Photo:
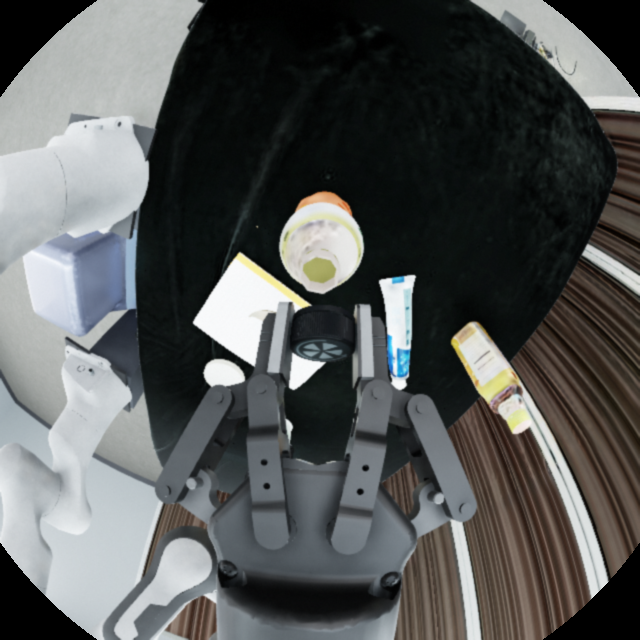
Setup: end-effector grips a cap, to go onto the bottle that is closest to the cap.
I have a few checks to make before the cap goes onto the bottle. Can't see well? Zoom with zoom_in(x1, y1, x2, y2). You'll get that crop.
zoom_in(240, 210, 380, 350)
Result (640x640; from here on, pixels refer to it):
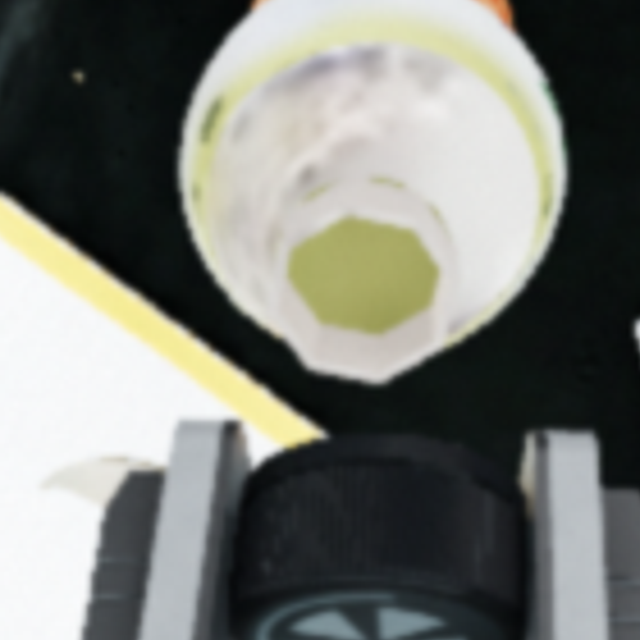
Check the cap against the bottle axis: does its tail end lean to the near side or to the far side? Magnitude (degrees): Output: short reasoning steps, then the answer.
If it were straight, the cap would be seen about 33° from end-on
It's seen about 61° from end-on
Its tail end leans 61 - 33 = 28° to the far side, so its leading end points to the near side
=> Far side, 28°
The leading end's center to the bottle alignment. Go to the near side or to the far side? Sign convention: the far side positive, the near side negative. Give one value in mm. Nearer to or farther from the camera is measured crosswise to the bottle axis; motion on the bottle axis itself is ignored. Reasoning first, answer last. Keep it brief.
Leading end at (383, 509), bottle at (362, 296)
Gap along the axis ≈ 36.4 mm
Pushed straight on, it lands at (386, 363)
Its miss has a component of 65.7 px to the far side
Scale that way ≈ 6.83 px/mm
Offset = 65.7 / 6.83 = 9.6 mm
=> -9.6
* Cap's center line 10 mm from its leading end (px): (379, 592)
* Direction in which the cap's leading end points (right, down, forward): [0.05, -0.87, 0.49]
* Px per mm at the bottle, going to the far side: 7.0
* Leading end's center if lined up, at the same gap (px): (353, 431)
